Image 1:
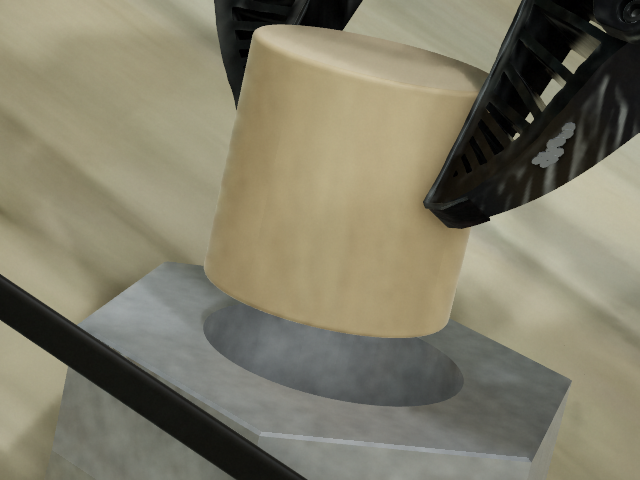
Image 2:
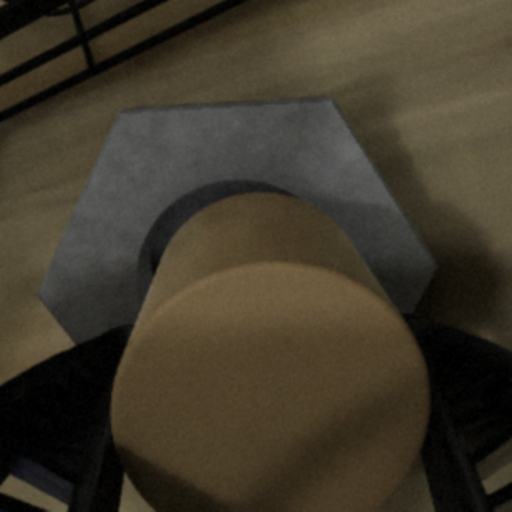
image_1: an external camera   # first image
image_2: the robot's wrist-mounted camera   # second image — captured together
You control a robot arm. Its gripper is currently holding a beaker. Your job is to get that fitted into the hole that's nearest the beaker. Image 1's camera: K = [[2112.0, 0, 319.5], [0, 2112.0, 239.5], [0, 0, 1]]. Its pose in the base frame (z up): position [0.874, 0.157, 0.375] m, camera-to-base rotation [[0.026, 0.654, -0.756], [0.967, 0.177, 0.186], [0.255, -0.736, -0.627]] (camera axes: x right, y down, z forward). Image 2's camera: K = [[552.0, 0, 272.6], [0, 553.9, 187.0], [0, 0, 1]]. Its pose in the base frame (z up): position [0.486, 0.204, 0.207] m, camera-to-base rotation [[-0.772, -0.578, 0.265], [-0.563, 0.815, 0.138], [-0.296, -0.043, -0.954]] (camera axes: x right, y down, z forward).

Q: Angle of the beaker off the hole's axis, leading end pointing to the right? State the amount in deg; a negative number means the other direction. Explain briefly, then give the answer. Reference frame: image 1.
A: Leading end at [325, 294]
50 mm back along its center line: [373, 86]
If it were straight, that would be at [372, 87]
The difference has a component of 0.2 px to the right
At about 4.44 px/mm, that's 0.2 / 4.44 = 0.0 mm
Its tail end leans asin(0.0 / 50) = 0° that way
Final answer: 0

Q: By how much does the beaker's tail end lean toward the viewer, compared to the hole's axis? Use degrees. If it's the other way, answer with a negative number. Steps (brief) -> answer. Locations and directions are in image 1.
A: Leading end at [325, 294]
50 mm back along its center line: [373, 86]
If it were straight, that would be at [372, 87]
The difference has a component of 1.7 px away from the viewer
At about 0.92 px/mm, that's 1.7 / 0.92 = 1.8 mm
Its tail end leans asin(1.8 / 50) = 2° that way, so its leading end points toward the viewer
Final answer: -2

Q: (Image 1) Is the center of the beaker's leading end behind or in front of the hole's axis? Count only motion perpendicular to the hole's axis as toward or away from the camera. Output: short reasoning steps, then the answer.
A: Image 1: leading end at [325, 294], hole at [333, 351]
Image 2: leading end at [260, 293], hole at [239, 281]
Let g be the gap along the axis, d the offset away from image 1's camera, and s the offset to the right in image 1
s ≈ -4.8 mm
In image 1 it looks 12.5 mm out along the axis: 0.94 g + 0.33 d = 12.5
In image 2 it looks 6.0 mm across the axis (right is positive): 0.74 d - 0.68 s = 6.0
Solving: g = 12.0 mm, d = 3.7 mm
Final answer: behind

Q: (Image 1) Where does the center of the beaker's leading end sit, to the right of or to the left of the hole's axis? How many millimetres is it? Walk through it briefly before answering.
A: Leading end at [325, 294], hole at [333, 351]
Gap along the axis ≈ 11.9 mm
Pushed straight in, it lands at [314, 342]
Its miss has a component of 20.7 px to the left
Scale that way ≈ 4.31 px/mm
Offset = 20.7 / 4.31 = 4.8 mm
Final answer: left, 4.8 mm
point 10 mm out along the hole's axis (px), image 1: [343, 311]
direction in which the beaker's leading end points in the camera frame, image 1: [-0.21, 0.95, 0.24]
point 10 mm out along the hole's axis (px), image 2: [238, 293]
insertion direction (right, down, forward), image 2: [-0.04, -0.18, 0.98]
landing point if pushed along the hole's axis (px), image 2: [259, 278]

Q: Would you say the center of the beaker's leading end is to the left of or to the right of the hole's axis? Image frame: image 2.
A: right
